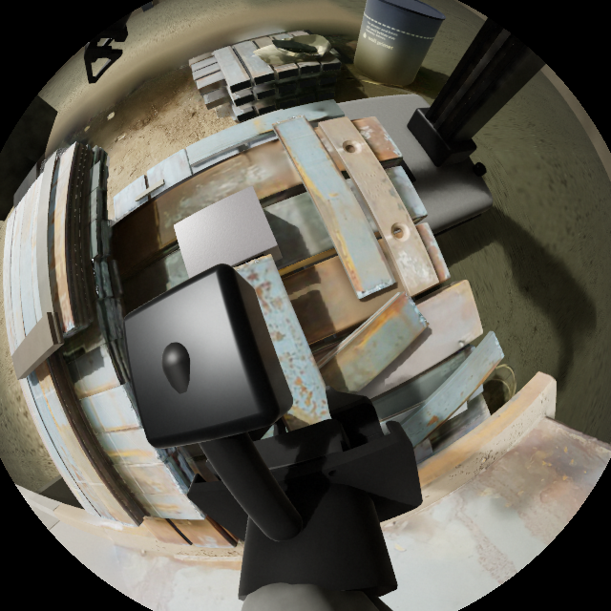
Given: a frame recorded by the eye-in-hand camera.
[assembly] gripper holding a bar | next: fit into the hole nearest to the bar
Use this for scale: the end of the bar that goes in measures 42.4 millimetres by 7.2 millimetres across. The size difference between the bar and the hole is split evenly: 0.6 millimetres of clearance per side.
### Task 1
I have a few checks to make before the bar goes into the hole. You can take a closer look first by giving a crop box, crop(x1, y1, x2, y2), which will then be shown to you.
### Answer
crop(120, 160, 380, 420)
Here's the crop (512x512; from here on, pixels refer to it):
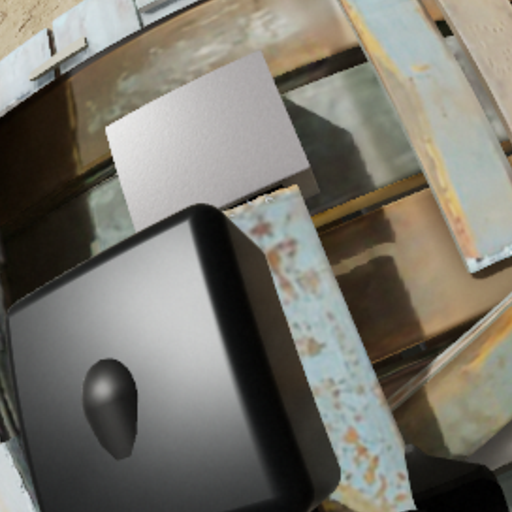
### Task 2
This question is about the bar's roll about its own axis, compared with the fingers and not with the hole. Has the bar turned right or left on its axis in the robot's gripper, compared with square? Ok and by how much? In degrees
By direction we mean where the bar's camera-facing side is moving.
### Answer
Right, 10.5°
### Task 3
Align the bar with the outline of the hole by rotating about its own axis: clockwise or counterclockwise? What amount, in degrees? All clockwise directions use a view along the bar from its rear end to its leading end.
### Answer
Counterclockwise, 7.6°
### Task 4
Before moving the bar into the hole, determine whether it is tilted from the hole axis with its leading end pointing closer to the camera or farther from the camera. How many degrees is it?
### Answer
Farther, 0.2°
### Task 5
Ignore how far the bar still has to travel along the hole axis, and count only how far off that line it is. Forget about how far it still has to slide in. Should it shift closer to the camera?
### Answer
No
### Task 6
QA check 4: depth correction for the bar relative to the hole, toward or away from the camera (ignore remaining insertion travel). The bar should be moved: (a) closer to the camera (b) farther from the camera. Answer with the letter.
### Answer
b
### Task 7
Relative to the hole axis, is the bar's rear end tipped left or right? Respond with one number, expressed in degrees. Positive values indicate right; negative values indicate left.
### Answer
-0.9
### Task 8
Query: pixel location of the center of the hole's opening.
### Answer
x=236, y=207
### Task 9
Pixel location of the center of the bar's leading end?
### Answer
x=246, y=202
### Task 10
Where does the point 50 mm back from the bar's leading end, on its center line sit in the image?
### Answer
x=293, y=321
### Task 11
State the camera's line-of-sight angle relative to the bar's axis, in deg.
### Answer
74.5°
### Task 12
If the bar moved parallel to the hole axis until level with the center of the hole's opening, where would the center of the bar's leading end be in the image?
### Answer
x=242, y=194
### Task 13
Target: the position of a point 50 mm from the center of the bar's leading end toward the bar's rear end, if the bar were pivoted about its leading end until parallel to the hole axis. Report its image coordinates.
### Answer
x=294, y=320
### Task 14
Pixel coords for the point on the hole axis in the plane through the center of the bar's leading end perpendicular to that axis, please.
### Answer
x=239, y=215
